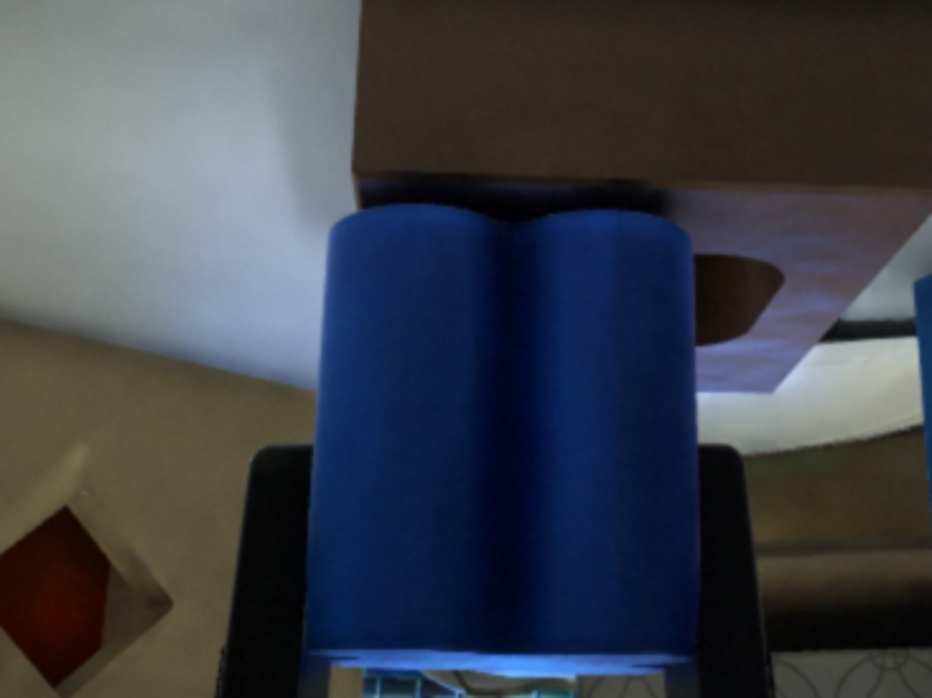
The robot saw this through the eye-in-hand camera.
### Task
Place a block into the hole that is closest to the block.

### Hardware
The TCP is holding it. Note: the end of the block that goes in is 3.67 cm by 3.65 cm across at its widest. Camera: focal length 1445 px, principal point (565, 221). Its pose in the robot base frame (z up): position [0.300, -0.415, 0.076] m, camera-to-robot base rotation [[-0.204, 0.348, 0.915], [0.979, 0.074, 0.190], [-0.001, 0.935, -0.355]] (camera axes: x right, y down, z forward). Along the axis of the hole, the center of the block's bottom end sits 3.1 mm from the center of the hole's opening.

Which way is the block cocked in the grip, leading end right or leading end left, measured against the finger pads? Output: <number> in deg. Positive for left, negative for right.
0.0

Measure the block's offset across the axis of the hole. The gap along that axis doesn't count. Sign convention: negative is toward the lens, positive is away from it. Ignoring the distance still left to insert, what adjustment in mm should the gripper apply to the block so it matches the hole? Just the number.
22.7

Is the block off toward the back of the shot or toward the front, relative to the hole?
Toward the front

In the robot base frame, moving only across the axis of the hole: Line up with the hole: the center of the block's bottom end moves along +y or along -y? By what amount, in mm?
+y, 16.4 mm

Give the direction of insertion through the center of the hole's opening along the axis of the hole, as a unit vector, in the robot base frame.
[0.00, 0.00, -1.00]

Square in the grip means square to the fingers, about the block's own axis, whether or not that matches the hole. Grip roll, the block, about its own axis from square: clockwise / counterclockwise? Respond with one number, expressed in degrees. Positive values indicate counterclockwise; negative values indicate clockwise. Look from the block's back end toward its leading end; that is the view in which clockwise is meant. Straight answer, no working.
-1.3

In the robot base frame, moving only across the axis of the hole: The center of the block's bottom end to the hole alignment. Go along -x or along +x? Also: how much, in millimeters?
+x, 19.7 mm

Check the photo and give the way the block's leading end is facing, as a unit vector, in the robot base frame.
[0.00, -0.01, -1.00]

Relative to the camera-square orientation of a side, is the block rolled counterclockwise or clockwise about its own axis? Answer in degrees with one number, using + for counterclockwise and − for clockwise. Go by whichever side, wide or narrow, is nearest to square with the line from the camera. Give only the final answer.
-2.5

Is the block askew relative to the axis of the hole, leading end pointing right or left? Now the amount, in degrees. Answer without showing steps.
Left, 0.3°

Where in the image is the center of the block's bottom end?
(506, 266)

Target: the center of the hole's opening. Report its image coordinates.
(614, 303)

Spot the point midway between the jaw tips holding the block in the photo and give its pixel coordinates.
(498, 478)

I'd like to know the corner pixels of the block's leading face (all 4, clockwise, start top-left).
(320, 198), (707, 209), (653, 319), (343, 313)

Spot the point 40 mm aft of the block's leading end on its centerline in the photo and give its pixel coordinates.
(502, 661)

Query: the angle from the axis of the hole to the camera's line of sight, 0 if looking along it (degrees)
72.4°

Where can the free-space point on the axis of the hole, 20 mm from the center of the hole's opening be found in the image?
(615, 468)

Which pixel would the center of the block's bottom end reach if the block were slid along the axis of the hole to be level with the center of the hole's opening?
(507, 239)

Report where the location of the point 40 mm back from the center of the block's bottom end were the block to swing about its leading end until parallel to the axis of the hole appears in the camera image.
(500, 661)

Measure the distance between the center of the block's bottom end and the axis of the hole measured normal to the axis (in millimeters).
25.7 mm
